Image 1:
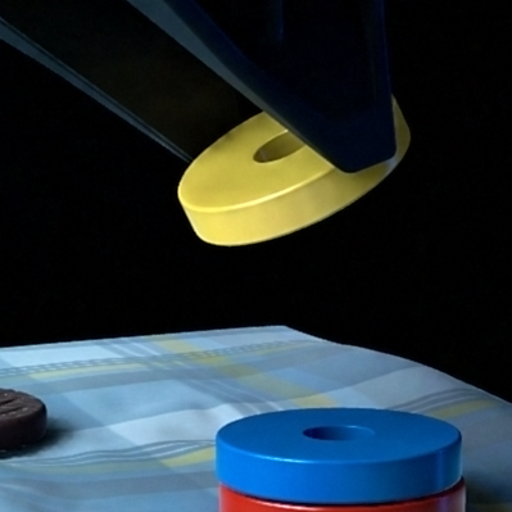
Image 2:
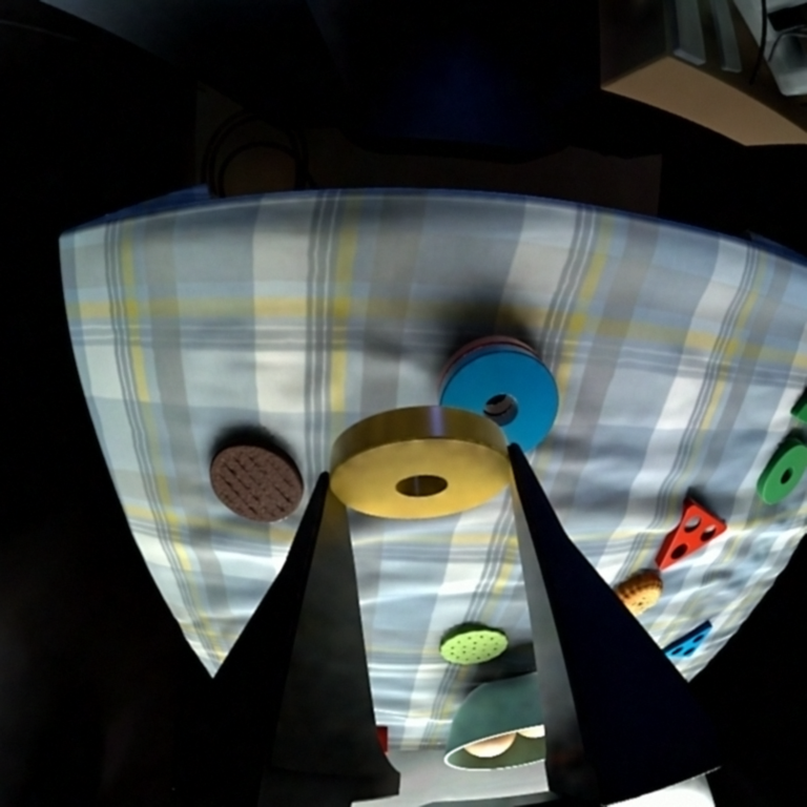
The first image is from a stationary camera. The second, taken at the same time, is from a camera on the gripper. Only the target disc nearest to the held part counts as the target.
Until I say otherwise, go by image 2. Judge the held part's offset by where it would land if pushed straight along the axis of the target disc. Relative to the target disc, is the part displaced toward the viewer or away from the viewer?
Toward the viewer
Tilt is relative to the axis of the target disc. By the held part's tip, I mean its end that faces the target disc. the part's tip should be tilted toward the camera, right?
no
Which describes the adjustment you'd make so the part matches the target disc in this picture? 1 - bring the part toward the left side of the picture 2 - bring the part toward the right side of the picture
2
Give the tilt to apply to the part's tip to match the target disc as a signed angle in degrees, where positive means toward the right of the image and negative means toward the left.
-7°
